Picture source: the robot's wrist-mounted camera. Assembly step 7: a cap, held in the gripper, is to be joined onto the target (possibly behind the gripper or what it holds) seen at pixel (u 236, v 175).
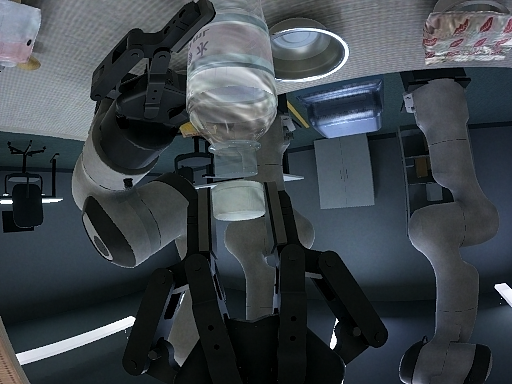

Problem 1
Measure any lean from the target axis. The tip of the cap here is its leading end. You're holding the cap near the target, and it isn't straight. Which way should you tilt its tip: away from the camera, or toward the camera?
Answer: toward
